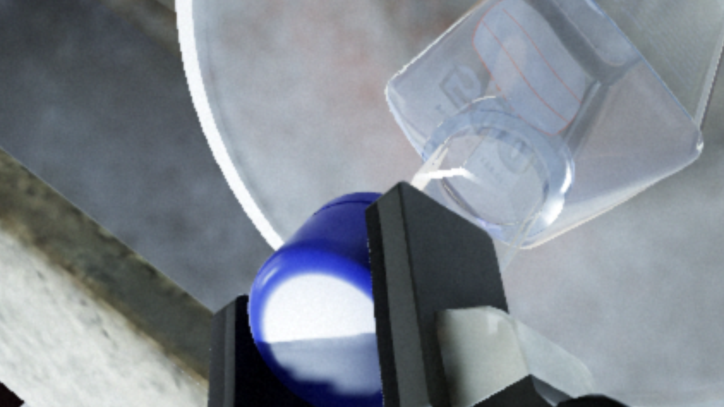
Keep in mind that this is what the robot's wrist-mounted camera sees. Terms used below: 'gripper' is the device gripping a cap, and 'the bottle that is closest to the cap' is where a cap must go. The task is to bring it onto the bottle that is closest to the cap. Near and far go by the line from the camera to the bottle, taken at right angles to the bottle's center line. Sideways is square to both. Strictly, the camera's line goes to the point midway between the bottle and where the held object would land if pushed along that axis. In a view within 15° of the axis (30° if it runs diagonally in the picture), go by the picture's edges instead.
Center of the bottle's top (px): (458, 225)
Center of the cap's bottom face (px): (379, 275)
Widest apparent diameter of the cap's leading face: 181 px
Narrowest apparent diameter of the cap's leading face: 147 px
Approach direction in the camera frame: [0.48, -0.45, 0.75]
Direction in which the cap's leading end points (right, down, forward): [0.43, -0.33, 0.84]
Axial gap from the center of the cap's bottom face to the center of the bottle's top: 25.2 mm
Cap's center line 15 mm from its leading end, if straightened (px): (340, 327)
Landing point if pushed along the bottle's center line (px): (431, 204)

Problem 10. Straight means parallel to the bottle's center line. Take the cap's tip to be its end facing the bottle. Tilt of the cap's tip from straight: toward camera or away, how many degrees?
Away, 9.5°

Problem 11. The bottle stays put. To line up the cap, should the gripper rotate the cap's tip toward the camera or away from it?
Rotate the tip 9.5° toward the camera.

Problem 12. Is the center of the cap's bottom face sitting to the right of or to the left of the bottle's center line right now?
Left

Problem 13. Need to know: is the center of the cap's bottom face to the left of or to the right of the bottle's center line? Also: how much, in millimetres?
6.6 mm left
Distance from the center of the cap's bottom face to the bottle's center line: 6.6 mm
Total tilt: 9.5°
